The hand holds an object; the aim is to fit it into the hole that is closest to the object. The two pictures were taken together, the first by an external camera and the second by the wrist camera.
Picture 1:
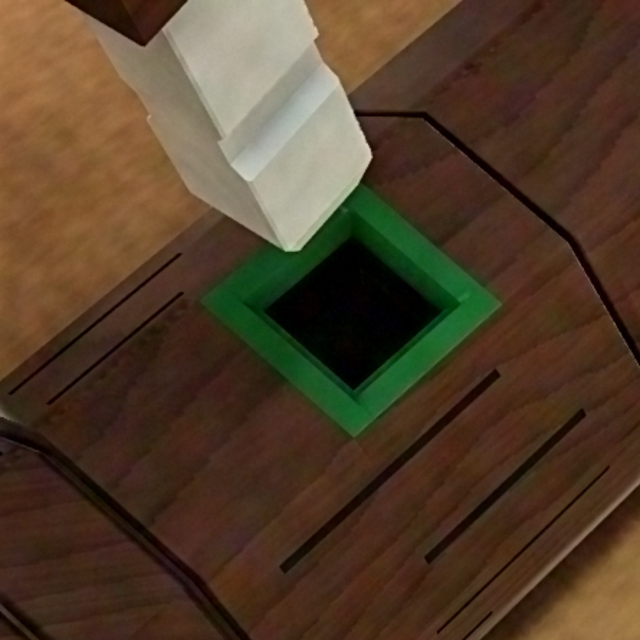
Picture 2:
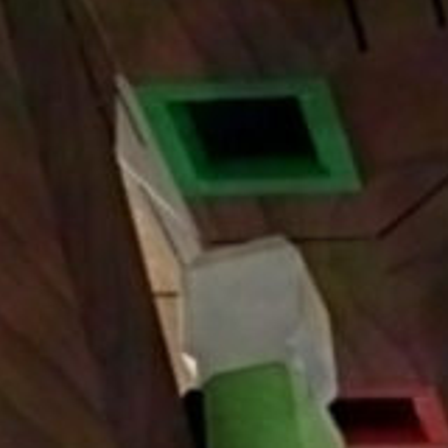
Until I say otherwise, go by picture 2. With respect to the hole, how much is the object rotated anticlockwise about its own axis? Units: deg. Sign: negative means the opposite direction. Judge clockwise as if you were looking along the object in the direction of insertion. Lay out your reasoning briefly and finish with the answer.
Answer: Across its leading end, its midline runs from x=204, y=280 to x=300, y=257
Matched to the hole, that would run from x=203, y=278 to x=301, y=259
So it's rolled about 5° anticlockwise
Answer: +5
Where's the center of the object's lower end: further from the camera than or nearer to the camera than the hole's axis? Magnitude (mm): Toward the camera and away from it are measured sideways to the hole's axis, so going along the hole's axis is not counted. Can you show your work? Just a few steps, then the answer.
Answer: Picture 2: leading end at x=252, y=269, hole at x=249, y=139
Picture 1: leading end at x=293, y=196, hole at x=351, y=303
Let g be the gap along the axis, d the offset away from picture 2's camera, and s the offset to the right in picture 2
s ≈ 2.1 mm
In picture 2 it looks 13.0 mm out along the axis: 0.83 g + 0.56 d = 13.0
In picture 1 it looks -4.4 mm across the axis (right is positive): 0.91 d - 0.41 s = -4.4
Solving: g = 18.3 mm, d = -3.9 mm
Answer: Nearer, 3.9 mm
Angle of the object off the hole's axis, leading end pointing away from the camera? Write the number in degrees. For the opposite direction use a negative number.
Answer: +11
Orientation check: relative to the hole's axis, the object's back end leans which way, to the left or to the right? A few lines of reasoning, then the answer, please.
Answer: Leading end at x=252, y=269
10 mm back along its center line: x=258, y=346
If it were straight, that would be at x=240, y=355
The difference has a component of 16.5 px to the right
At about 10.4 px/mm, that's 16.5 / 10.4 = 1.6 mm
Its back end leans asin(1.6 / 10) = 9° that way, so its leading end points to the left
Answer: Right
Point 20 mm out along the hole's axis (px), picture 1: x=342, y=187
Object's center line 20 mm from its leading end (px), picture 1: x=214, y=47
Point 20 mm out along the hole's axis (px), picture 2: x=226, y=299
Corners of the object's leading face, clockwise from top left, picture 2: x=188, y=250, x=285, y=226, x=314, y=286, x=219, y=309
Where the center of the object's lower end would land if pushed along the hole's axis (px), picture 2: x=271, y=122
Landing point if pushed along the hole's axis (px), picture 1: x=306, y=301
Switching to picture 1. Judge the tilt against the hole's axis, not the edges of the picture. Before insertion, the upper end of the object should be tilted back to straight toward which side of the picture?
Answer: Right
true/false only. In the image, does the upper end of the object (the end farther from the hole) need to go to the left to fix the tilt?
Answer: false
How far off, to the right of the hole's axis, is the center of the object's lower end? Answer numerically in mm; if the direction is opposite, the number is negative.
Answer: -4.4
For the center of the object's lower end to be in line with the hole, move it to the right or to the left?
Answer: Right
